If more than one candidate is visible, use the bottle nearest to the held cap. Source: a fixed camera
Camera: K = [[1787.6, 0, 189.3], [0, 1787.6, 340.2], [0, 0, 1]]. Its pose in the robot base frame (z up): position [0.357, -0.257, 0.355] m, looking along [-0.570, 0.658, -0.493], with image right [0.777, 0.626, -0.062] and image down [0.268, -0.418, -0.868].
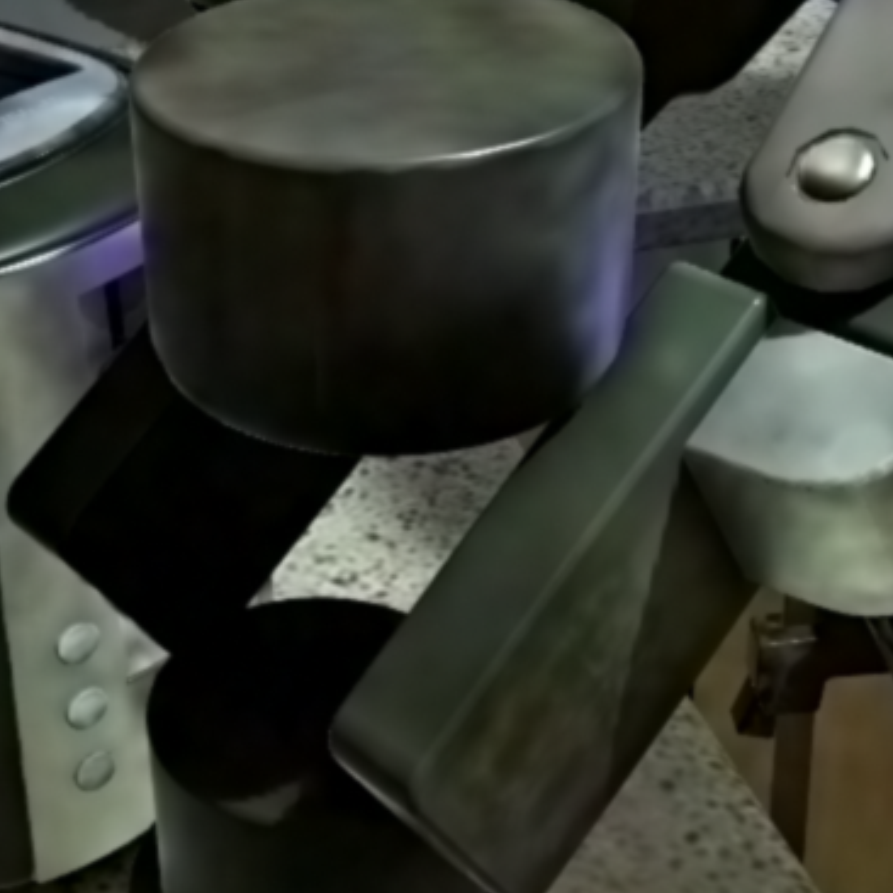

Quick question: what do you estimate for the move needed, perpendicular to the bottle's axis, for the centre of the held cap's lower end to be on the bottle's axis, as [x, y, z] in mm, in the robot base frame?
[-3.1, -4.6, 0.0]
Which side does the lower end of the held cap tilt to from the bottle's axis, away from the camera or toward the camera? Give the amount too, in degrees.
0°
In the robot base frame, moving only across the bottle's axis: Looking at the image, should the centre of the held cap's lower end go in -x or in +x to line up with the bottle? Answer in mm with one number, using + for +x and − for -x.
-3.1
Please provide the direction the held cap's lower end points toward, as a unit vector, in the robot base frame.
[0.01, 0.01, -1.00]
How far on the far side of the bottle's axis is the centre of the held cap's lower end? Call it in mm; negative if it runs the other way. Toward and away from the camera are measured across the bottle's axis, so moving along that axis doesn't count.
+2.0
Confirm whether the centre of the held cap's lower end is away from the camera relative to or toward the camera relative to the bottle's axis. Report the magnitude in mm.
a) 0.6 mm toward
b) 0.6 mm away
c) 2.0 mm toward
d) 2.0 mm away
d
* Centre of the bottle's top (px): (316, 698)
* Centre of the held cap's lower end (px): (386, 335)
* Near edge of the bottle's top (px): (316, 826)
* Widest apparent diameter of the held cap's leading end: 468 px
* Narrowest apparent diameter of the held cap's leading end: 232 px
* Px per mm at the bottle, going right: 14.0
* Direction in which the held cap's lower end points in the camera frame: [0.07, 0.87, 0.49]
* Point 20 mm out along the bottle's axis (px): (308, 465)
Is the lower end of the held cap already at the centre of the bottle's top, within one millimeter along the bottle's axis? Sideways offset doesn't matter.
No
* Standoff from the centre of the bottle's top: 28.7 mm
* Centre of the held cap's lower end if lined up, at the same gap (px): (304, 352)
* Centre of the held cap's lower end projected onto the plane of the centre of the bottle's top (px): (389, 680)
